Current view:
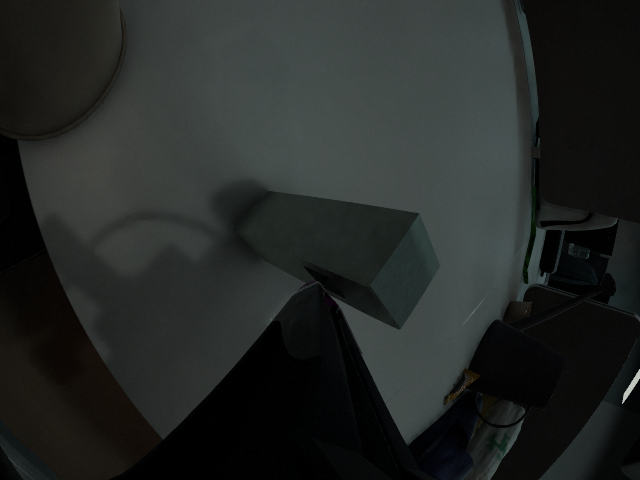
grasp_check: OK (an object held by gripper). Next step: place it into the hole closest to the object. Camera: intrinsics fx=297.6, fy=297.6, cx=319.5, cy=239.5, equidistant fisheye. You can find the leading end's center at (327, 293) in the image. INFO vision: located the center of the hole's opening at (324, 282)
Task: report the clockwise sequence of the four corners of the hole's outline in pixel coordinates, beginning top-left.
(301, 264), (327, 276), (347, 299), (321, 287)
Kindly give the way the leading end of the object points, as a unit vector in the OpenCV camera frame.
[0.74, -0.67, 0.10]
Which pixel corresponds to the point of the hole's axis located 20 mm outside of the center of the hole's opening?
(288, 327)
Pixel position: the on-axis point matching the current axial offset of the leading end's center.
(320, 287)
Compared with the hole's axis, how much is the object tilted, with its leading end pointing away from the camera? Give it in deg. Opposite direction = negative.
-11
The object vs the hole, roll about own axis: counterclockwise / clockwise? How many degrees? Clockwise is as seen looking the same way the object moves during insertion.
counterclockwise, 20°
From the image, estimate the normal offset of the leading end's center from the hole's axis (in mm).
3 mm
